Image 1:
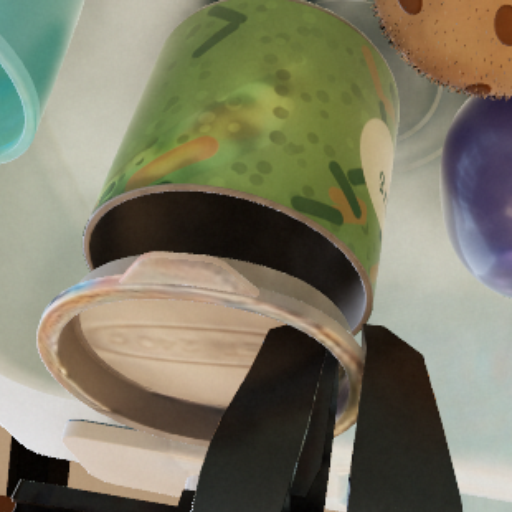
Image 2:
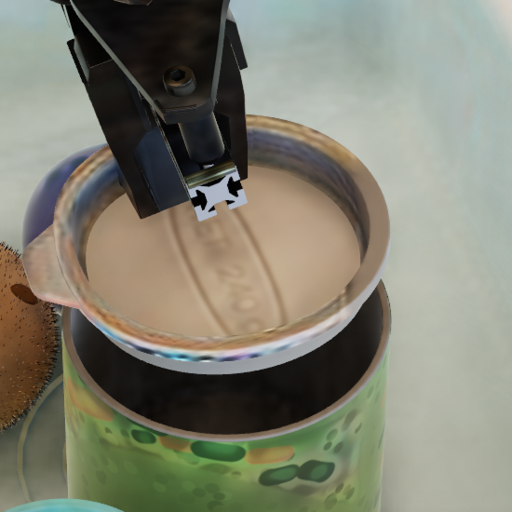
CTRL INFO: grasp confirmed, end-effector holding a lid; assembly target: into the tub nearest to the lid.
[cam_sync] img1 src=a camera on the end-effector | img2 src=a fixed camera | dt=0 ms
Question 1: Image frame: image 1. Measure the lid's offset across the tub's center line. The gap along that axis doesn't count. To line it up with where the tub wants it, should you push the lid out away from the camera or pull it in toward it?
Push out

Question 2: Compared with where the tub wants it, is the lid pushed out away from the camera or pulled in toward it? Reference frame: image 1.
Pulled in

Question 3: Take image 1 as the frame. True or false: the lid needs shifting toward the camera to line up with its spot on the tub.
False

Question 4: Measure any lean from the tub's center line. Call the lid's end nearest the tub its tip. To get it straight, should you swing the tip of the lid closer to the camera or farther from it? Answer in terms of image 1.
closer

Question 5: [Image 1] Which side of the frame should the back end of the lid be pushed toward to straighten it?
Left

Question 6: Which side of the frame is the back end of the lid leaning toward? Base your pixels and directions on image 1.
Right
